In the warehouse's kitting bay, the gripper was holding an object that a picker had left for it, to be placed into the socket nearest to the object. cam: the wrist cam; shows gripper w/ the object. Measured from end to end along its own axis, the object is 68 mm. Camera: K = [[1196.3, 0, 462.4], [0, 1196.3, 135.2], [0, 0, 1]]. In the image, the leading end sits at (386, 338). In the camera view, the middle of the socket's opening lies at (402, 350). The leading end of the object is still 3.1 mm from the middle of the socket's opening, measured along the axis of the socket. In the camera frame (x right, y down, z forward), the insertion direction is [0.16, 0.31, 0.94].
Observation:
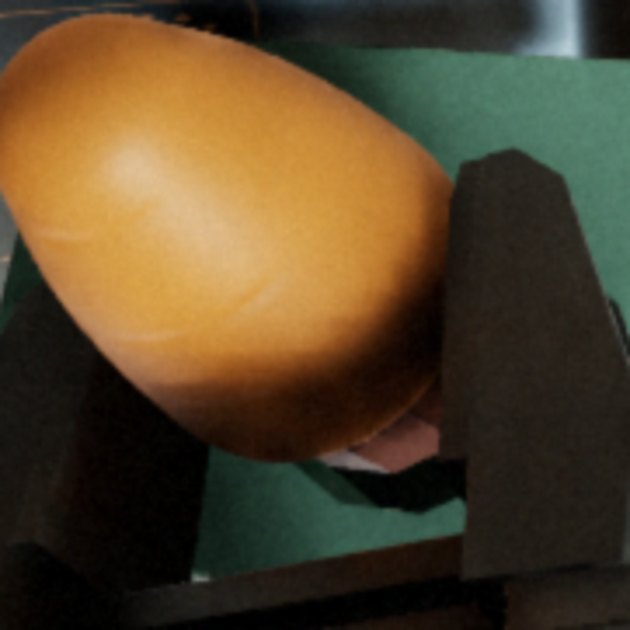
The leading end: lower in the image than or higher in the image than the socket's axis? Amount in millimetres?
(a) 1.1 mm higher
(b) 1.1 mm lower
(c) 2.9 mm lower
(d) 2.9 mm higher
a
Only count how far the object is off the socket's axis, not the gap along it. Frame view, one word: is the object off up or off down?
up
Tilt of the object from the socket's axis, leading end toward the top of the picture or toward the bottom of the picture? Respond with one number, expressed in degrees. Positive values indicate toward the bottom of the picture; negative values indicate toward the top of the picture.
+8
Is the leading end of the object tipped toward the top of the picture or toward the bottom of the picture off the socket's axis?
Down
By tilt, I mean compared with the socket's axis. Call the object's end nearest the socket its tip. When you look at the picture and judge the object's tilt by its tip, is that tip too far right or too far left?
The tip is too far right.
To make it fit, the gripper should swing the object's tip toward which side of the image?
Left
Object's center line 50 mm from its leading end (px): (171, 167)
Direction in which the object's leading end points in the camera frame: [0.31, 0.43, 0.85]
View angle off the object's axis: 28°
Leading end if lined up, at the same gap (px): (396, 346)
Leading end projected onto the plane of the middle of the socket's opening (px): (392, 341)
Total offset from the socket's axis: 1.7 mm
